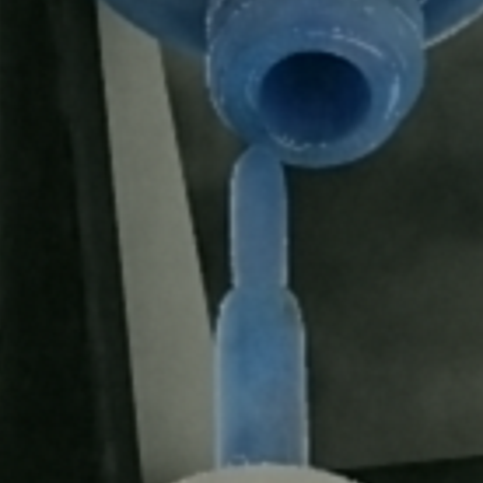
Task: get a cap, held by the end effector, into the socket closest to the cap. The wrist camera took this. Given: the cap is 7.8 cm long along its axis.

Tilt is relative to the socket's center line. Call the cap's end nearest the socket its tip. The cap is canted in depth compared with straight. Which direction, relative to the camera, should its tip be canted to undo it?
Toward the camera

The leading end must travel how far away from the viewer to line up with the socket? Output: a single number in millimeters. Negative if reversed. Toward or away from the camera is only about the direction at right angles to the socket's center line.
-3.4
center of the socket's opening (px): x=314, y=97
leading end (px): x=258, y=154
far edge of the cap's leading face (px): x=258, y=173
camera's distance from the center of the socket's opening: 18.4 cm
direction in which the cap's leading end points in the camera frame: [0.00, -0.77, 0.63]
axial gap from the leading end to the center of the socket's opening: 1.1 mm
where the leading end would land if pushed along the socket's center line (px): x=258, y=142
